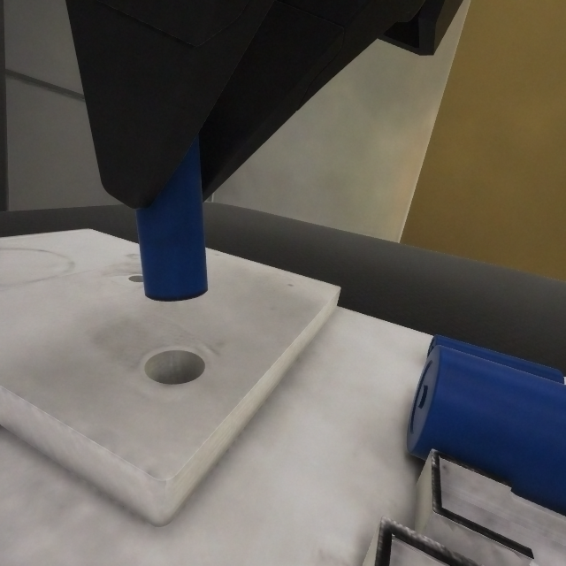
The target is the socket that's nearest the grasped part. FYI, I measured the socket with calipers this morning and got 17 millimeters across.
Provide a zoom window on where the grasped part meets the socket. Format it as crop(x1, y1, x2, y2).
crop(0, 130, 340, 470)
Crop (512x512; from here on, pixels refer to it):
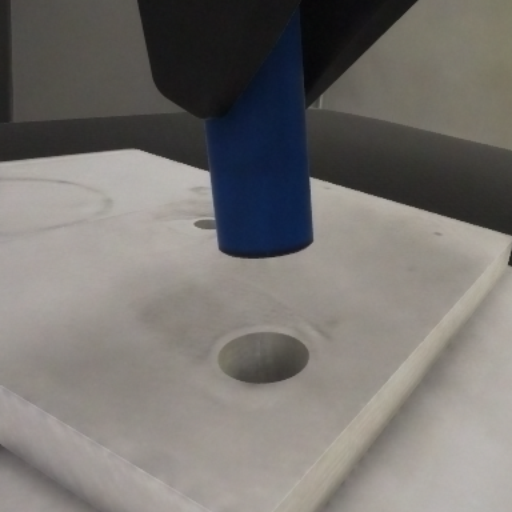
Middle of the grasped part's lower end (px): (267, 245)
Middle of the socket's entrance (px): (264, 355)
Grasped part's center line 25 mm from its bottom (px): (254, 98)
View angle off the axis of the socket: 55 deg
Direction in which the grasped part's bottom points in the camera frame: [0.00, 0.97, 0.26]
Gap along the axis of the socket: 25.3 mm
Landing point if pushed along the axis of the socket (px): (259, 365)
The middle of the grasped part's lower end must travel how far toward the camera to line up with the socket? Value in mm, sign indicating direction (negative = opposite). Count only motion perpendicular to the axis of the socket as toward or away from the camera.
-3.5
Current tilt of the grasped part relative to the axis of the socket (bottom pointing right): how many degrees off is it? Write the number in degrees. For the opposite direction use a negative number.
8
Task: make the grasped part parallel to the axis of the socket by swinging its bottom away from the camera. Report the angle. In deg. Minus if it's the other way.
7
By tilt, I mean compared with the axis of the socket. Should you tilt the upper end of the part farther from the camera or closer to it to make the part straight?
closer
